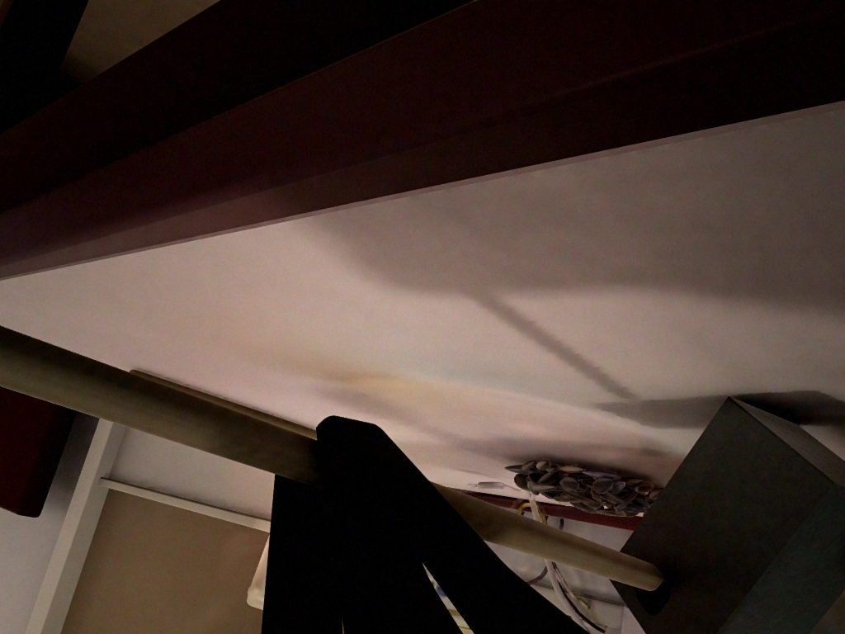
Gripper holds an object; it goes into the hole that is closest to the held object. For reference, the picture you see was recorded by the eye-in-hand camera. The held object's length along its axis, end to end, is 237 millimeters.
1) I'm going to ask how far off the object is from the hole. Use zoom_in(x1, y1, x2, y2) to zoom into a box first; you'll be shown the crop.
zoom_in(550, 484, 700, 634)
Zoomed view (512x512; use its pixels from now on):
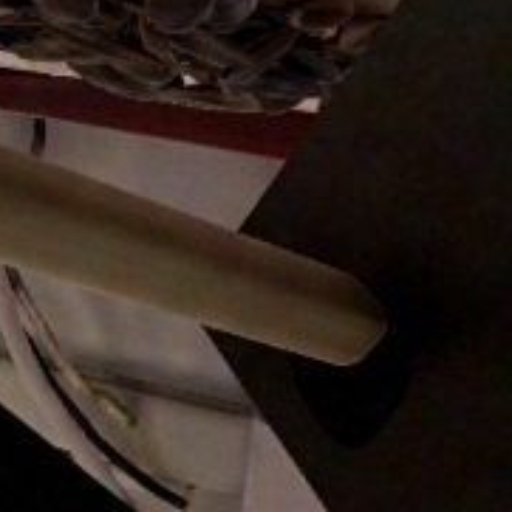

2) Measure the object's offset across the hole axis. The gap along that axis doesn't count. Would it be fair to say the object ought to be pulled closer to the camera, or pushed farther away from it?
pushed

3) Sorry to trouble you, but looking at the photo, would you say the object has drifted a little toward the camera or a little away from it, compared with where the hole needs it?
toward

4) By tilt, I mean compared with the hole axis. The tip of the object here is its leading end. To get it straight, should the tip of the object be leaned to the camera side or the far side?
Lean it 21° to the camera side.
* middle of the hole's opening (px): (351, 365)
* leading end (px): (349, 321)
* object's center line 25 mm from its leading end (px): (231, 281)
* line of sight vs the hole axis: 43°
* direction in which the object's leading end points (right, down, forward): [0.60, 0.38, 0.70]
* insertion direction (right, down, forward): [0.85, 0.32, 0.42]
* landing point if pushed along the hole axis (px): (368, 325)
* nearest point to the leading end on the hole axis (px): (333, 361)
